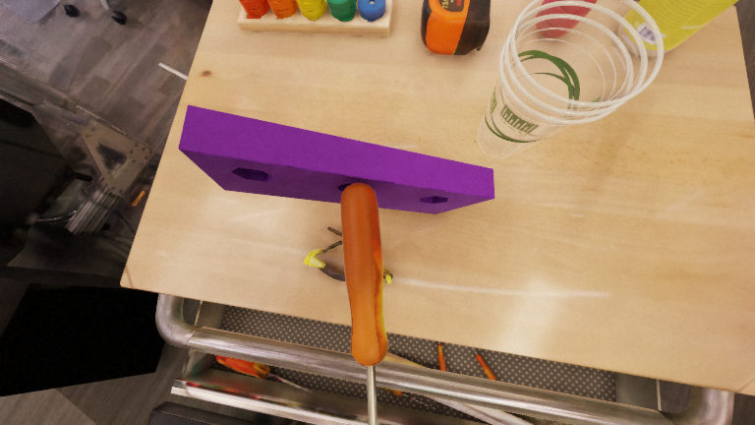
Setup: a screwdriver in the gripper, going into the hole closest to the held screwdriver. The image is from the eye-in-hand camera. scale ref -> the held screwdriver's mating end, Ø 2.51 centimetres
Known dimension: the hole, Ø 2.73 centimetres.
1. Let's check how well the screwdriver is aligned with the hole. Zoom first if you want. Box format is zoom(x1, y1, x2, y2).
zoom(260, 150, 450, 340)
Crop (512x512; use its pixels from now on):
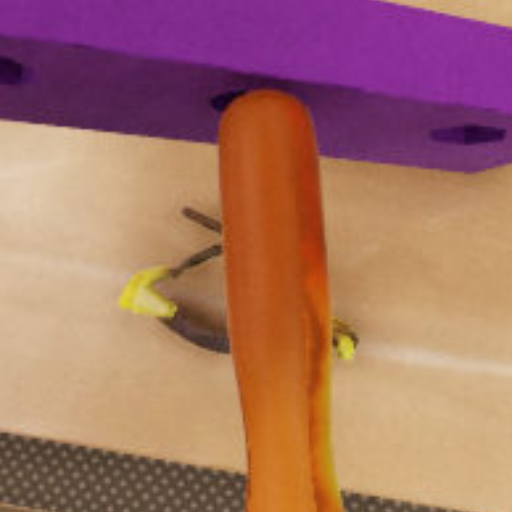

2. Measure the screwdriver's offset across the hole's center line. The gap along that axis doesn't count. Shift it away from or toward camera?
Away

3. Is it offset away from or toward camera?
Toward

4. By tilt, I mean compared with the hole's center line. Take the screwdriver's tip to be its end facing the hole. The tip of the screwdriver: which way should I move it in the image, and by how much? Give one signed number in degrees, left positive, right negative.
-6°
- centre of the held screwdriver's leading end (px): (264, 94)
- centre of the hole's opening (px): (257, 106)
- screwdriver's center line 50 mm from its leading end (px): (276, 291)
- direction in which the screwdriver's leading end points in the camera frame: [-0.07, -0.98, 0.21]
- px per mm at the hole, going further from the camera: 1.0
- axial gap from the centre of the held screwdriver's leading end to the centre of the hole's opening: 1.9 mm
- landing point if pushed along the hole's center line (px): (265, 86)
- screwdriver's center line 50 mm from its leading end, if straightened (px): (253, 292)
